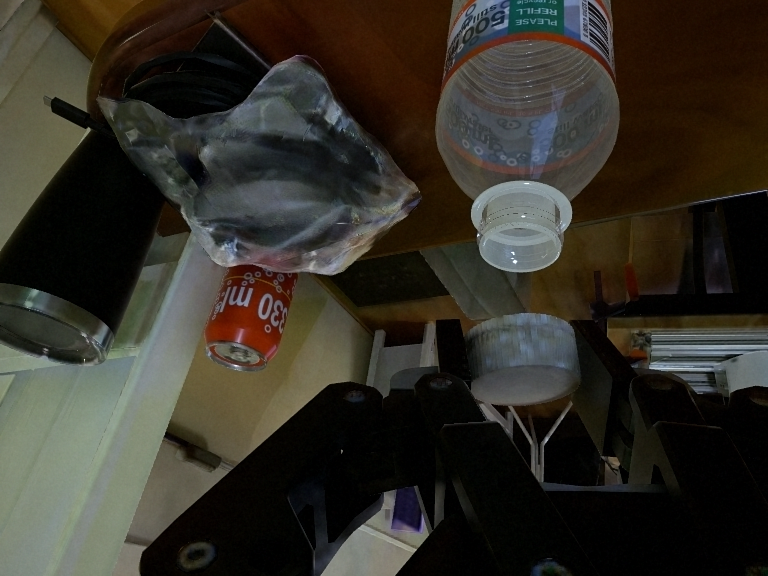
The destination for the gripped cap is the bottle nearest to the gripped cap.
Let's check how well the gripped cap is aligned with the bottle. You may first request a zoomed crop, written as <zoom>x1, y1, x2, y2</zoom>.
<zoom>400, 160, 690, 450</zoom>
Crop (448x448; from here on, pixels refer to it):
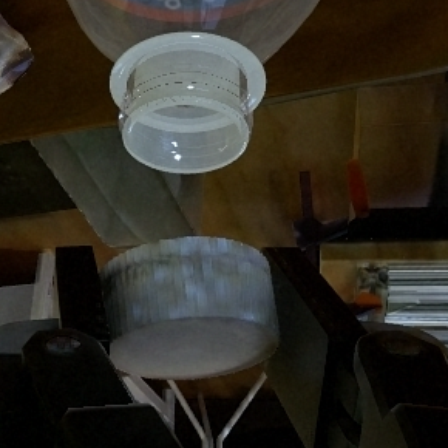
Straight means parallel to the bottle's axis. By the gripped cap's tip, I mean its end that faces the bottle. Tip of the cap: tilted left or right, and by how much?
Left by 9°
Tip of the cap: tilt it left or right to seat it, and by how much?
Right by 9°
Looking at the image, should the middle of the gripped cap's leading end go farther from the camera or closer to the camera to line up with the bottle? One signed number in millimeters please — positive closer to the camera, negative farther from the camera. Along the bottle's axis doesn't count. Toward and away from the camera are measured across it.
-4
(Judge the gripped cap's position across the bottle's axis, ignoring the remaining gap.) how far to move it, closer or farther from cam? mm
farther, 4 mm
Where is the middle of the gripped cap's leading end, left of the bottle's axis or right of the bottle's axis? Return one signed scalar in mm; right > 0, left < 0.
0
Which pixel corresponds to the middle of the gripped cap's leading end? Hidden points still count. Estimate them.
(181, 275)
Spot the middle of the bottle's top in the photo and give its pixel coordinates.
(184, 139)
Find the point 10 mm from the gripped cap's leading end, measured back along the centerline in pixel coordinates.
(188, 326)
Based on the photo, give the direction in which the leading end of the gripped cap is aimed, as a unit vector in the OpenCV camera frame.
[0.00, -0.85, 0.52]
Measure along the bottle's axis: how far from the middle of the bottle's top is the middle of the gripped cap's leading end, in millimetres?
33 mm
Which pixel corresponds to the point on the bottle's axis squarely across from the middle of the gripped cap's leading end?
(178, 285)
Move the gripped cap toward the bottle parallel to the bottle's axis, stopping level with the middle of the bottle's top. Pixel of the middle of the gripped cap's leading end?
(186, 128)
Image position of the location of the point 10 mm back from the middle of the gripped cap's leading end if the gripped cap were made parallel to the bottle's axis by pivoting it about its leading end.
(179, 326)
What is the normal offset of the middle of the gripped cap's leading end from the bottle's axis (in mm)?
4 mm
